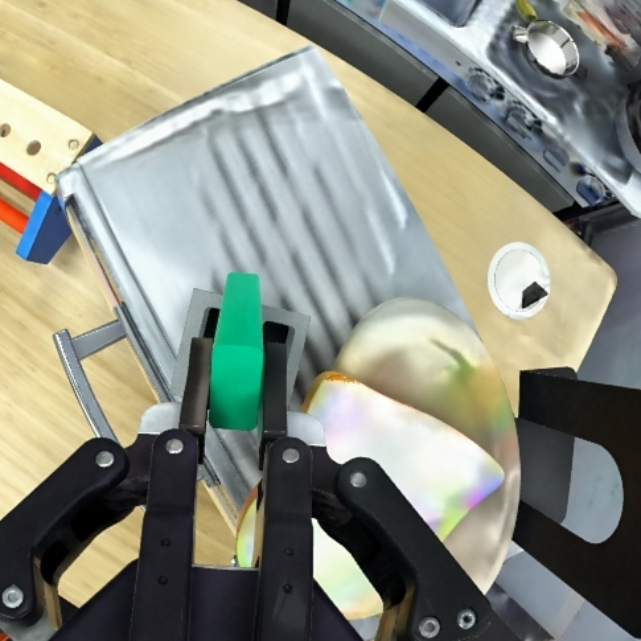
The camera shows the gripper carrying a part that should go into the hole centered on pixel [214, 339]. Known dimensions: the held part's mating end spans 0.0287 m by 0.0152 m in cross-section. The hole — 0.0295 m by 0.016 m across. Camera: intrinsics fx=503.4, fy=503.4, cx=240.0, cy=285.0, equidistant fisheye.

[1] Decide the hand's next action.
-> Tilt the part's tail end 18 degrees up in the image, pivoting on its leading end. Roll it 9 degrees clockwise, as seen from its tail end. Shift the part 13.0 mm left and 17.6 mm down in the image. Then slide it straight in.
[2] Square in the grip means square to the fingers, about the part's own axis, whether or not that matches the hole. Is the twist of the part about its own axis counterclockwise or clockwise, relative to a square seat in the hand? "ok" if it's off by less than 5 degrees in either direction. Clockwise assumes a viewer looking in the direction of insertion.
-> ok
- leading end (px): (241,302)
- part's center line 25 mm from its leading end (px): (240,319)
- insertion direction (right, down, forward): [0.01, 0.05, 1.00]
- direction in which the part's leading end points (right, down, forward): [0.02, -0.26, 0.97]
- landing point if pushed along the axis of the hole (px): (241,302)
